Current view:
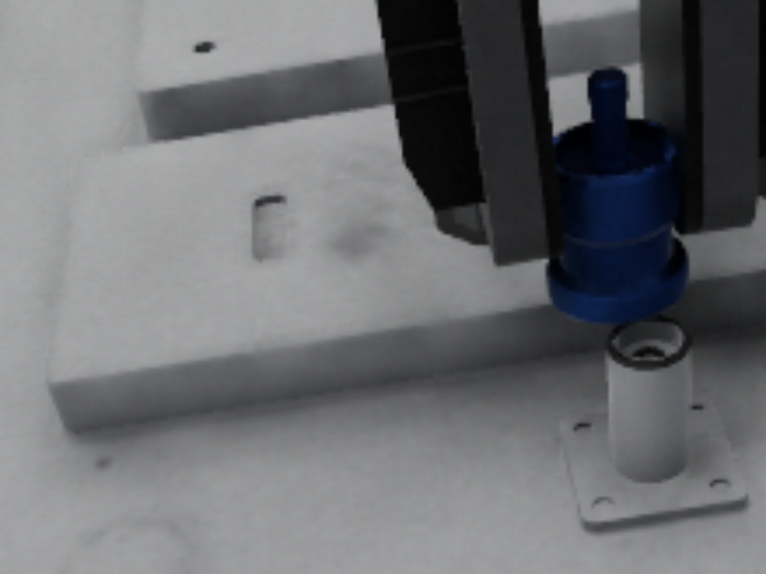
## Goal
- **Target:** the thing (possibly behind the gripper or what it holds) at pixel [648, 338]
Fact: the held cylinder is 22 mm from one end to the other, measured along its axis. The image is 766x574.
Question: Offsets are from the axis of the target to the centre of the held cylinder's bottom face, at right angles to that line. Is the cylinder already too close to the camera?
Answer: No
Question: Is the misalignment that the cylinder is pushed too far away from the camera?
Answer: Yes
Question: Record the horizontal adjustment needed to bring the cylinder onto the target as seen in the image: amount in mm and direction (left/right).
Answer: 2.9 mm right
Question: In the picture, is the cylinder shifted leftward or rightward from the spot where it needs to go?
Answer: It's shifted leftward.
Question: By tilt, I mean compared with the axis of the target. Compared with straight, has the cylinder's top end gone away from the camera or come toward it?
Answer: Away
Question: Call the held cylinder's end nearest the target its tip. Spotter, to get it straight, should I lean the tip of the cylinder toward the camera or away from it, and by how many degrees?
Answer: Away from the camera, 4°
